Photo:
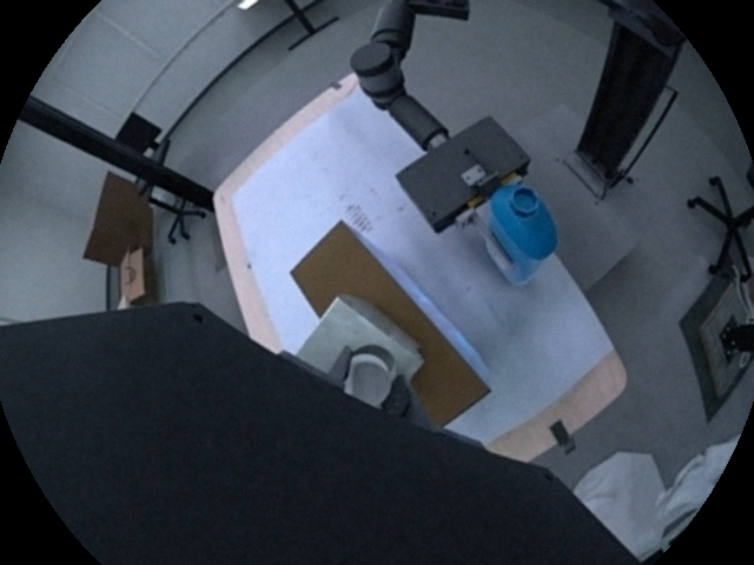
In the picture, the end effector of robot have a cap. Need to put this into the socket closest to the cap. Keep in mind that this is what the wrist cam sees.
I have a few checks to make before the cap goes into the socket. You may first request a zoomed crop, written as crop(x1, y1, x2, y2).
crop(310, 310, 440, 440)
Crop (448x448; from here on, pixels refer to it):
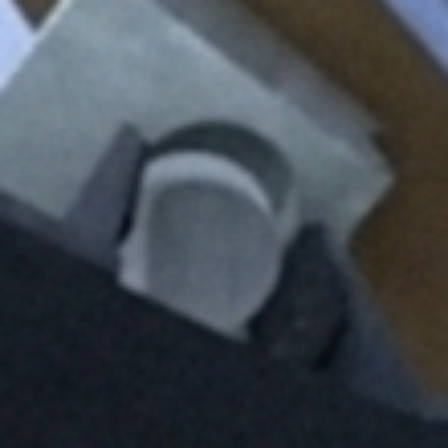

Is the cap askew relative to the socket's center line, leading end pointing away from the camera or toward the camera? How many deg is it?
0°

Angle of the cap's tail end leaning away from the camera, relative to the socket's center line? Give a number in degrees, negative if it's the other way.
0

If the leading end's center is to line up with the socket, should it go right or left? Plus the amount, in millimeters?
4.4 mm right

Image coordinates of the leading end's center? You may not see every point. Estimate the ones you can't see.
(192, 228)

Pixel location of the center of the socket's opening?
(213, 201)

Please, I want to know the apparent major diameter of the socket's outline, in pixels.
171

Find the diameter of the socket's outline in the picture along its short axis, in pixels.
157

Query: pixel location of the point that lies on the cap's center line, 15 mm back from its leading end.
(191, 257)

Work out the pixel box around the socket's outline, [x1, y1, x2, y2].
[127, 120, 298, 277]

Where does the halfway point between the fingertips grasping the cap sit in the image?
(199, 232)

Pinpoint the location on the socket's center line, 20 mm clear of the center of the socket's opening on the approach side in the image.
(215, 236)

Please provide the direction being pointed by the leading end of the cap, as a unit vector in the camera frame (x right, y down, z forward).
[-0.03, -0.02, 1.00]

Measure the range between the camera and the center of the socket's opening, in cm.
19.4 cm

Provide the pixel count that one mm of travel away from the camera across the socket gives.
4.5

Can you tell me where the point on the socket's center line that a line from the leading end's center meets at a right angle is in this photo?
(214, 214)

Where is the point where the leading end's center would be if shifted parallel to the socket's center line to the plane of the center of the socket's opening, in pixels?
(192, 215)
